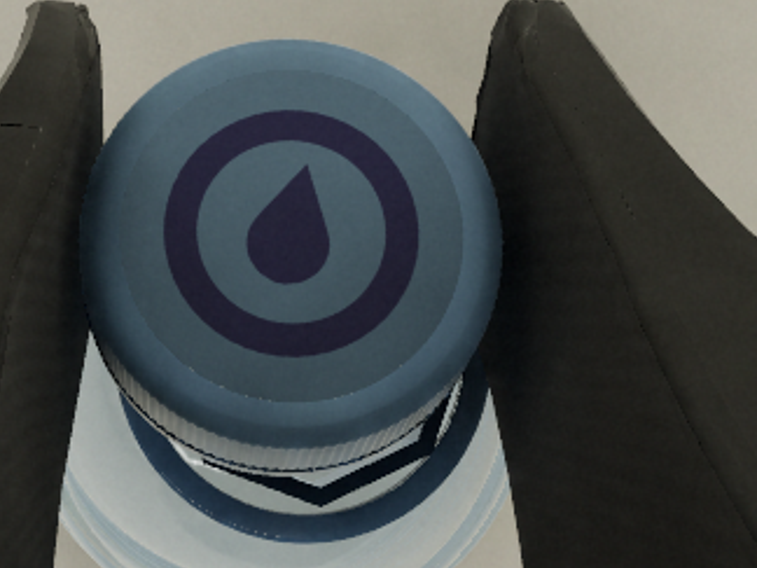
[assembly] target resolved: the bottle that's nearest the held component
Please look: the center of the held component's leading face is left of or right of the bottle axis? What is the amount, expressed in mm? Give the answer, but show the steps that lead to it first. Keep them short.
Leading end at (282, 275), bottle at (310, 343)
Gap along the axis ≈ 3.2 mm
Pushed straight on, it lands at (281, 278)
Its miss has a component of 28.5 px left
Scale that way ≈ 12.44 px/mm
Offset = 28.5 / 12.44 = 2.3 mm
Answer: left, 2.3 mm

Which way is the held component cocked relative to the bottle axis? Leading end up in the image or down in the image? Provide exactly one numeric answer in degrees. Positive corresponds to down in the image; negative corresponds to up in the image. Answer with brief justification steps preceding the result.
Leading end at (282, 275)
10 mm back along its center line: (288, 242)
If it were straight, that would be at (288, 263)
The difference has a component of 21.1 px up in the image
At about 13.7 px/mm, that's 21.1 / 13.7 = 1.5 mm
Its rear end leans asin(1.5 / 10) = 9° that way, so its leading end points down in the image
Answer: +9

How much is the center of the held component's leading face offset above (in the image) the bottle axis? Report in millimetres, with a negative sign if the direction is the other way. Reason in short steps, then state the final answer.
Leading end at (282, 275), bottle at (310, 343)
Gap along the axis ≈ 3.2 mm
Pushed straight on, it lands at (281, 278)
Its miss has a component of 64.7 px up in the image
Scale that way ≈ 12.5 px/mm
Offset = 64.7 / 12.5 = 5.2 mm
Answer: +5.2

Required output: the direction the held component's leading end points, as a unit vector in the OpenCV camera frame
[0.01, 0.33, 0.94]
